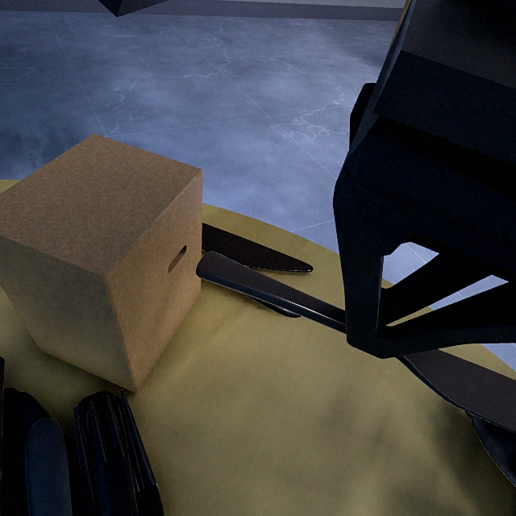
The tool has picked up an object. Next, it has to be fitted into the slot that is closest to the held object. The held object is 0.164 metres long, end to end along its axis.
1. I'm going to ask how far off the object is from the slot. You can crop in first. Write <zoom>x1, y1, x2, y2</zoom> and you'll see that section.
<zoom>140, 180, 350, 390</zoom>
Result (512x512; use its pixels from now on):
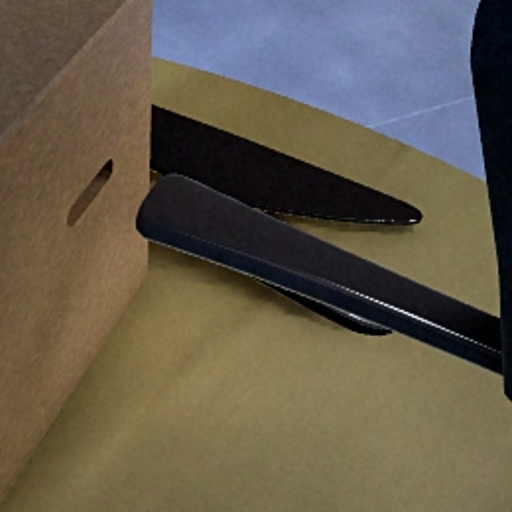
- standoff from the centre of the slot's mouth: 8.6 mm
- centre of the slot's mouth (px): [90, 192]
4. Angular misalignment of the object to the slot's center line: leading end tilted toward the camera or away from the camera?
toward
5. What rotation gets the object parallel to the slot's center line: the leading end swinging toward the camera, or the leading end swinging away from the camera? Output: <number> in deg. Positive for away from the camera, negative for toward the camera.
3
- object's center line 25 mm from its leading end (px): [292, 260]
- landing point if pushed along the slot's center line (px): [99, 181]
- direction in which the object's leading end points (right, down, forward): [-0.92, -0.38, 0.11]
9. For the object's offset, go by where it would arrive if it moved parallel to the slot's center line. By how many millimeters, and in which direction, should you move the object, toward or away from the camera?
2.0 mm toward the camera
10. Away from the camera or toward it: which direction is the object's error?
Away from the camera.
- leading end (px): [148, 199]
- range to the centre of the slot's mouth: 14.6 cm
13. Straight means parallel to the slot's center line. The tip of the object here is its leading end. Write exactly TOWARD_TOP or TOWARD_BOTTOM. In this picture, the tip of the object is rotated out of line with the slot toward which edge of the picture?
TOWARD_TOP
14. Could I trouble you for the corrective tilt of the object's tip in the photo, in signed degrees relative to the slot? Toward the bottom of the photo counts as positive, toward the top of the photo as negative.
+2°
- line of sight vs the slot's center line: 69°
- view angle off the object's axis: 76°
